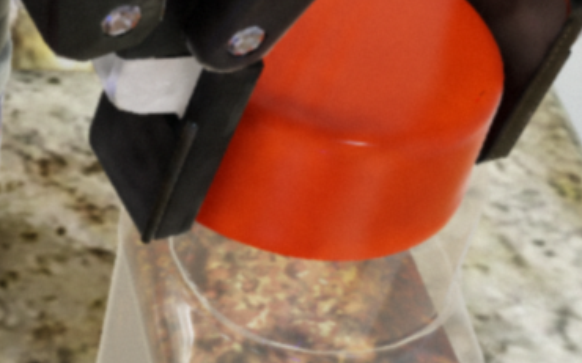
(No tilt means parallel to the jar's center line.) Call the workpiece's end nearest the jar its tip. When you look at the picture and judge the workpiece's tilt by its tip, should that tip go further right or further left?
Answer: The tip should go further right.
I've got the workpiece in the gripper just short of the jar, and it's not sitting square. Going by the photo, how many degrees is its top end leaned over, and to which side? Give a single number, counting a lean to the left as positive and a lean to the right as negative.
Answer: -3°
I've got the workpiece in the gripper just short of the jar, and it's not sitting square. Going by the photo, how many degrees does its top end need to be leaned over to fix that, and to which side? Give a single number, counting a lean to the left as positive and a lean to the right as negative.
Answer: 3°
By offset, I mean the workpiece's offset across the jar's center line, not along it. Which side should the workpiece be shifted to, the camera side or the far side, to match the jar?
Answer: The far side, 9 mm.
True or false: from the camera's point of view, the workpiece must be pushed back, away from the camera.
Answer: True
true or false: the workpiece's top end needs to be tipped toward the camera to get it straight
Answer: true
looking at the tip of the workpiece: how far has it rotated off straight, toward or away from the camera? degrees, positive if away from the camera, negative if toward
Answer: -2°
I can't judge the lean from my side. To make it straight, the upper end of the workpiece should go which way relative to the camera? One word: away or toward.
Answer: toward
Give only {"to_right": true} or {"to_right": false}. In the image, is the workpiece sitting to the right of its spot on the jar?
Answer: {"to_right": false}
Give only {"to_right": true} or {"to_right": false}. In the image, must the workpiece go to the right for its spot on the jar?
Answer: {"to_right": true}
